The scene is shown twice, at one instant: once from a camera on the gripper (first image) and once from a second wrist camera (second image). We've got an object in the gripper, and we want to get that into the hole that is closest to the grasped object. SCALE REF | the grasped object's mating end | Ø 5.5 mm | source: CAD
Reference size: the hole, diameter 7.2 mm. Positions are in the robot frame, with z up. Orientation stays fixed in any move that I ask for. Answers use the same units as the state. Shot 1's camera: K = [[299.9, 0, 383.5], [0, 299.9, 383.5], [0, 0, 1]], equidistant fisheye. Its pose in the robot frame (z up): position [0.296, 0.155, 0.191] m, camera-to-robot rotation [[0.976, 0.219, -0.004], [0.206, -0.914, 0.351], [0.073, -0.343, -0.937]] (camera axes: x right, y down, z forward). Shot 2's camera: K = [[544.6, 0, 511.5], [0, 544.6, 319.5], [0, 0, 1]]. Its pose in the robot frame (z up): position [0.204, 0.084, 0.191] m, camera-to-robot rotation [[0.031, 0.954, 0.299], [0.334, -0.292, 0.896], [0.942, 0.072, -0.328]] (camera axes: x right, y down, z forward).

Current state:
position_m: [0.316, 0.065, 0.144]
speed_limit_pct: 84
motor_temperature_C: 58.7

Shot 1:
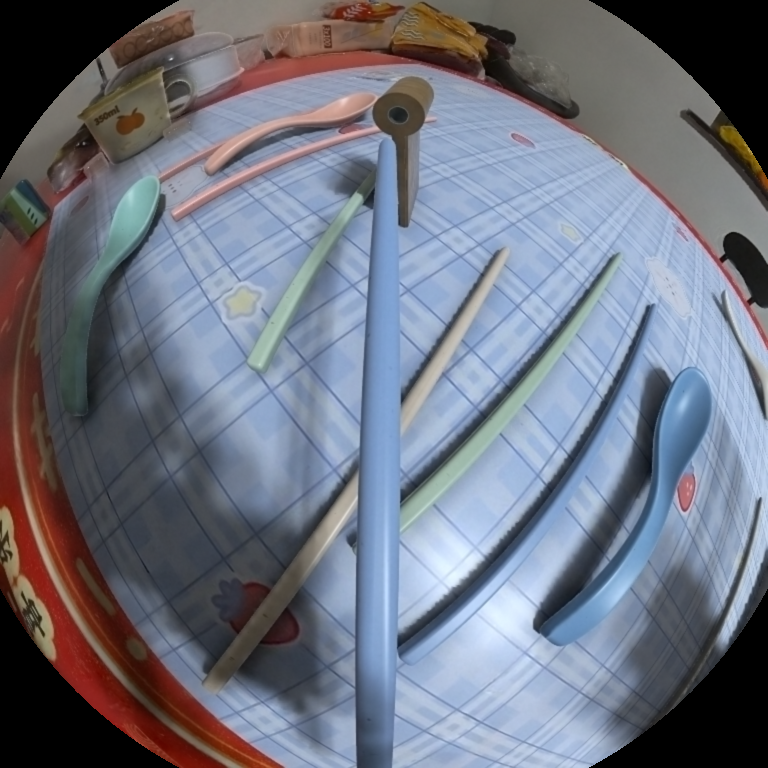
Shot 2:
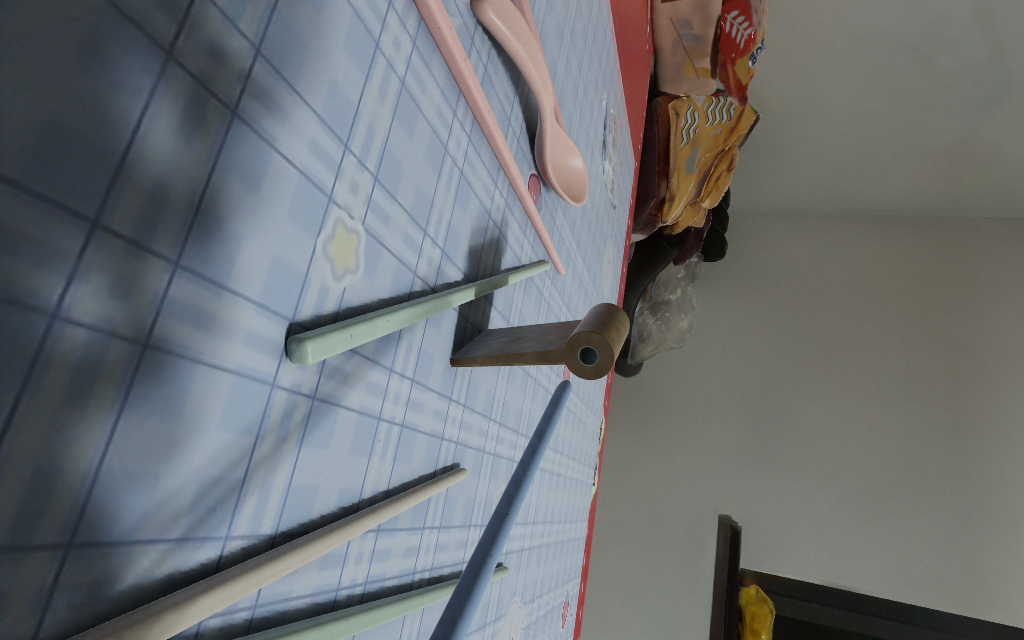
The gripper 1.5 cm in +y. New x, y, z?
[0.316, 0.080, 0.144]

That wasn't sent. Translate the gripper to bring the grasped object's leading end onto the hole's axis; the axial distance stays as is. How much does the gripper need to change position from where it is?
[-0.001, 0.000, 0.002]
